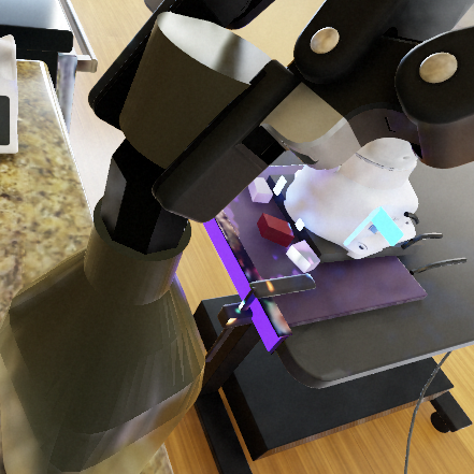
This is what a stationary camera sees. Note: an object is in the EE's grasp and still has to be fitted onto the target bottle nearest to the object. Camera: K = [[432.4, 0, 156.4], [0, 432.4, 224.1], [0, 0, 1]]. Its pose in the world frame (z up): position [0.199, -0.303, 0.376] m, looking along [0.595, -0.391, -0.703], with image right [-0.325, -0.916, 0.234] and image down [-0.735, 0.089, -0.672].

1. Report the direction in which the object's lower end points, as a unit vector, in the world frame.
[-0.01, 0.16, -0.99]
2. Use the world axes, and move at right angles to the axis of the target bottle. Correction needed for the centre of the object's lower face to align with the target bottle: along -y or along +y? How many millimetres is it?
3 mm +y
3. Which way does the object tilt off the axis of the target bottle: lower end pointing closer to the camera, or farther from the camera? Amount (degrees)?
5° closer
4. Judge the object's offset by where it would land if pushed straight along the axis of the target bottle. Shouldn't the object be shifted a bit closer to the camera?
Yes
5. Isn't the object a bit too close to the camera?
No
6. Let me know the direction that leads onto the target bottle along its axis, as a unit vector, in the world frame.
[0.00, 0.00, -1.00]
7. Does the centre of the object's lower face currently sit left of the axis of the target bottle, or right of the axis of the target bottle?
Right
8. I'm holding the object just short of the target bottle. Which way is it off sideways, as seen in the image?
Right.
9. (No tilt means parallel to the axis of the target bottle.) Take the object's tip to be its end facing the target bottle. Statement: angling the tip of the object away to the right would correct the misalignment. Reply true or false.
true
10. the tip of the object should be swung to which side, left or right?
right
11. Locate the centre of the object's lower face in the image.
(177, 140)
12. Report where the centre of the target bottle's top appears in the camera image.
(161, 163)
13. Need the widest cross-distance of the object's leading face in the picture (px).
124
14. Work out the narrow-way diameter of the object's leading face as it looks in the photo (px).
59
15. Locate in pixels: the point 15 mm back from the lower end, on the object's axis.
(202, 89)
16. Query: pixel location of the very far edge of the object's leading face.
(184, 114)
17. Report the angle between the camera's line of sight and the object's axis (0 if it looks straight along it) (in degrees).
62
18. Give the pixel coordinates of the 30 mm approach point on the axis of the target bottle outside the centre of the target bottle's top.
(194, 57)
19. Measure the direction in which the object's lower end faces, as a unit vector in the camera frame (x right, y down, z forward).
[-0.37, 0.69, 0.63]
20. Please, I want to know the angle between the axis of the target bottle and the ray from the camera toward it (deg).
53
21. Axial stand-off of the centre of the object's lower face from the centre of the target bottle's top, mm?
7 mm
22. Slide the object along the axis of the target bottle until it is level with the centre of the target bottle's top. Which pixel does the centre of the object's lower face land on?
(170, 160)
